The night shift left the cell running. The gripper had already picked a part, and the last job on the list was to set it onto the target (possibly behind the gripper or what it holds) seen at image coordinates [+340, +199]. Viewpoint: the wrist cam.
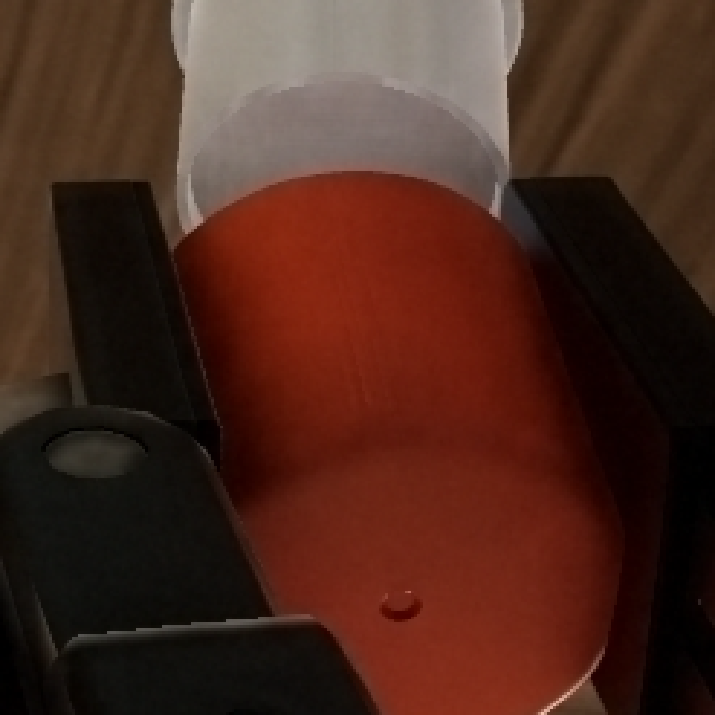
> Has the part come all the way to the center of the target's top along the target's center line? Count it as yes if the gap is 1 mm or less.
No

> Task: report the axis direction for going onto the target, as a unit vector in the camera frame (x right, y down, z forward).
[0.17, -0.68, 0.72]

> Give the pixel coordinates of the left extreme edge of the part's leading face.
(133, 350)

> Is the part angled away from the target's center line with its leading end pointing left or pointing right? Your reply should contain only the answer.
Left

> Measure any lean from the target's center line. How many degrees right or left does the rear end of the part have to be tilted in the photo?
9° left.

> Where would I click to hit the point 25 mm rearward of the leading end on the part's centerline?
(398, 597)

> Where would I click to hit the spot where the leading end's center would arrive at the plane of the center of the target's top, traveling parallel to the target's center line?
(338, 196)

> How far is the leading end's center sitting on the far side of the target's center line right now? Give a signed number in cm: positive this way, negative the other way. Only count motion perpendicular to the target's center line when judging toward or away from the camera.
-0.03

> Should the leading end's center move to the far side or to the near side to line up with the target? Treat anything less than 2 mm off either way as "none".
none

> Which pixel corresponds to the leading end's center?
(336, 337)

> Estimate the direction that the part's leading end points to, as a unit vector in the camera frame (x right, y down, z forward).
[0.04, -0.56, 0.83]

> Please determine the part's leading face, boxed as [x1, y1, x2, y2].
[133, 169, 542, 491]

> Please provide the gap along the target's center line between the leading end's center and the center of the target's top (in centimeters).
1.39 cm

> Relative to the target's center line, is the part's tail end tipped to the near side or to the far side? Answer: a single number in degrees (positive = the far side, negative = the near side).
-8

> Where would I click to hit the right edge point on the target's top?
(512, 202)

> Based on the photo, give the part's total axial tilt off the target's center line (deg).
12°
